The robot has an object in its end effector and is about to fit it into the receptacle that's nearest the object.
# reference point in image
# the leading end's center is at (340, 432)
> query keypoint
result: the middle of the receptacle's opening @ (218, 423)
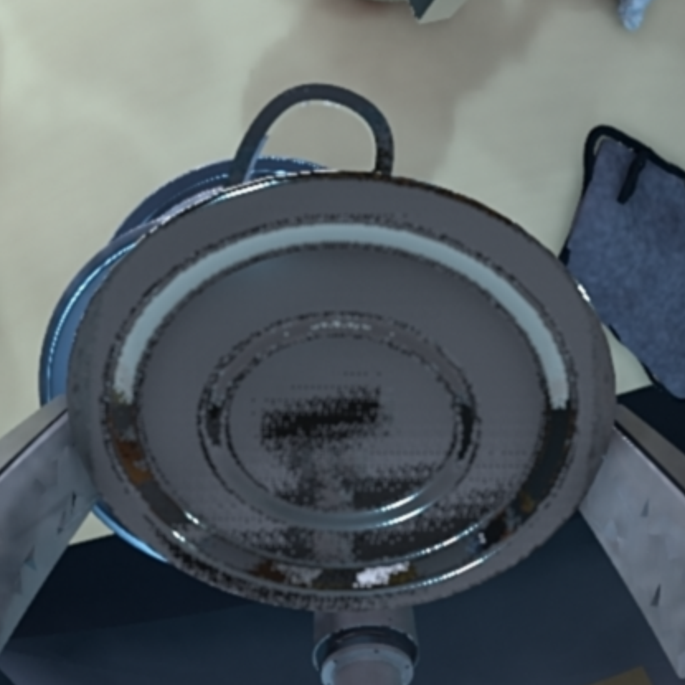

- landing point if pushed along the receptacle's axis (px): (339, 399)
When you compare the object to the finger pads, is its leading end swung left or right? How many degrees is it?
0.3° right
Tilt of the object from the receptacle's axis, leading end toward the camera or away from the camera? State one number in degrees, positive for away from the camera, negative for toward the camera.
-13.5
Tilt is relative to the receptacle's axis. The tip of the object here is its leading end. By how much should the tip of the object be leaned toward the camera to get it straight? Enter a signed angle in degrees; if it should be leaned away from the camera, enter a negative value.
-13.5°
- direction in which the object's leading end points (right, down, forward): [0.01, -0.65, 0.76]
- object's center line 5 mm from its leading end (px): (339, 457)
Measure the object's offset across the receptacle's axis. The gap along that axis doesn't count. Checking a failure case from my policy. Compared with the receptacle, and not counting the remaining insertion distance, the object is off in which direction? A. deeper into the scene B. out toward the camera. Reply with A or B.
B
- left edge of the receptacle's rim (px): (49, 378)
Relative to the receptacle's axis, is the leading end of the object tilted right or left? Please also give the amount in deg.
2.4° left
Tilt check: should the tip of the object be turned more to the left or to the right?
right
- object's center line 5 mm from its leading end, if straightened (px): (340, 449)
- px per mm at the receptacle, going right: 5.8
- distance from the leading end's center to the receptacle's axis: 20.9 mm
